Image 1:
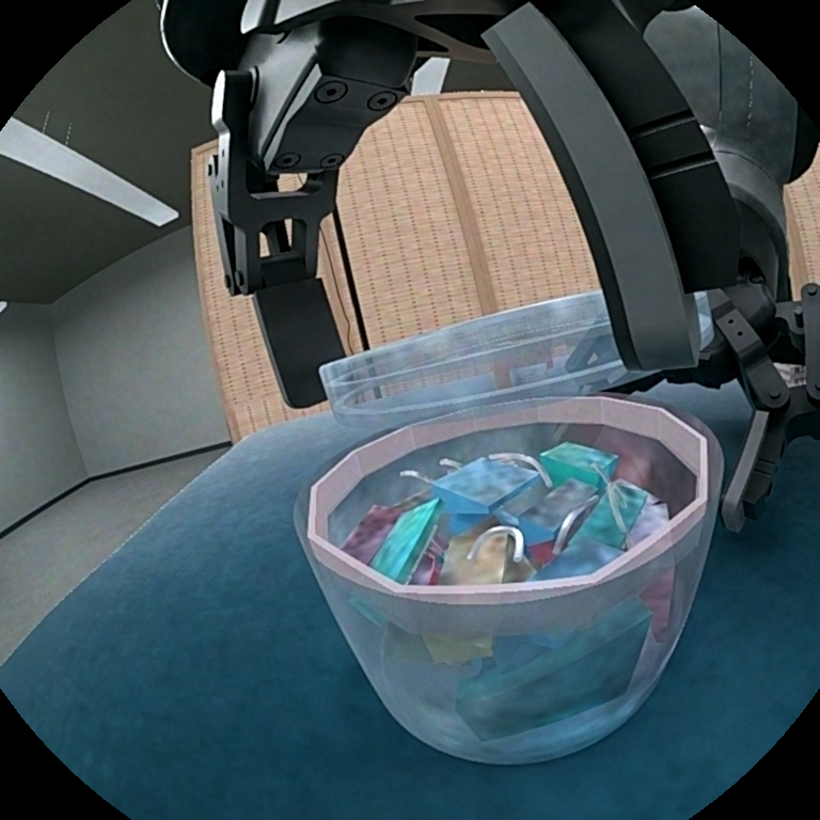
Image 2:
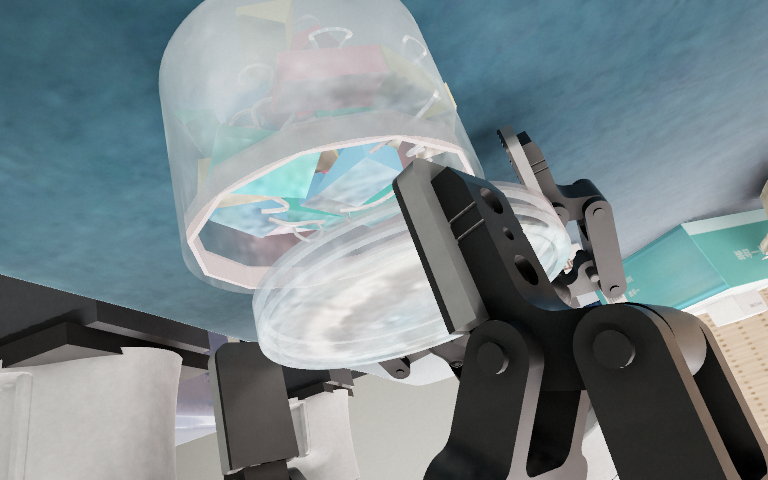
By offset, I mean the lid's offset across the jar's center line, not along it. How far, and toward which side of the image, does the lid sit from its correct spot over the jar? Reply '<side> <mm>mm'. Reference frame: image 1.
right 7.7mm

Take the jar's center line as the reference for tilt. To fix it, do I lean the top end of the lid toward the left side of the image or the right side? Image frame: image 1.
Right side

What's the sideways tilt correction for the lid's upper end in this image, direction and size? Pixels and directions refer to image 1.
Right, 4°

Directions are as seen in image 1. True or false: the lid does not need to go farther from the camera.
True

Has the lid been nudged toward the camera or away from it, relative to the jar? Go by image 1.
Away from it

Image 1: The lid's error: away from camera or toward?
Away from the camera.
